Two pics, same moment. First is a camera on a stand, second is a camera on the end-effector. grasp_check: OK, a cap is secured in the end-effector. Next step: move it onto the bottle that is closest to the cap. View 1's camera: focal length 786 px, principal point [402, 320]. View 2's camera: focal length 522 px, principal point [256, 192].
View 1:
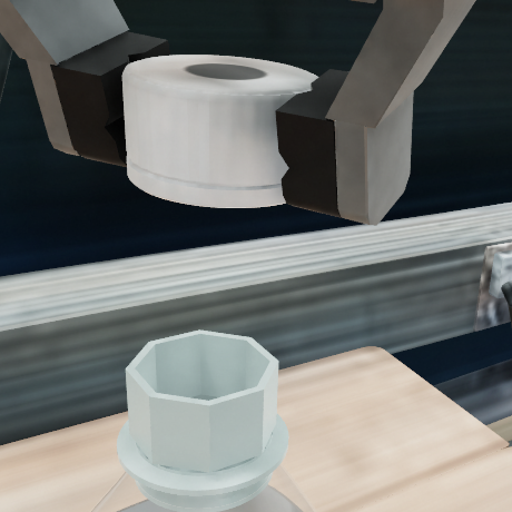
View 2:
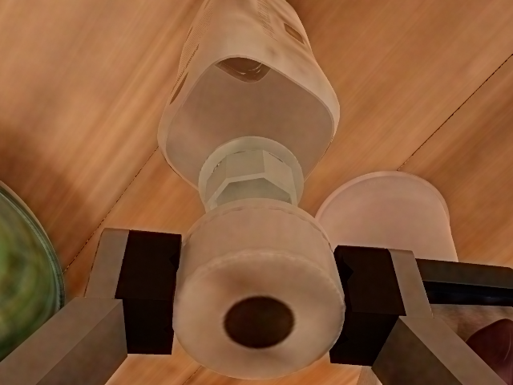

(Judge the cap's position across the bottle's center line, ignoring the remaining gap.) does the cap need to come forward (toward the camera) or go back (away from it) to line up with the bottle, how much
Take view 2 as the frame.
back, 9.0 mm
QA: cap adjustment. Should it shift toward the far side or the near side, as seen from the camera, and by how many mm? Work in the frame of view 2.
Far side, 9.0 mm
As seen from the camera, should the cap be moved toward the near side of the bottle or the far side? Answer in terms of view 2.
far
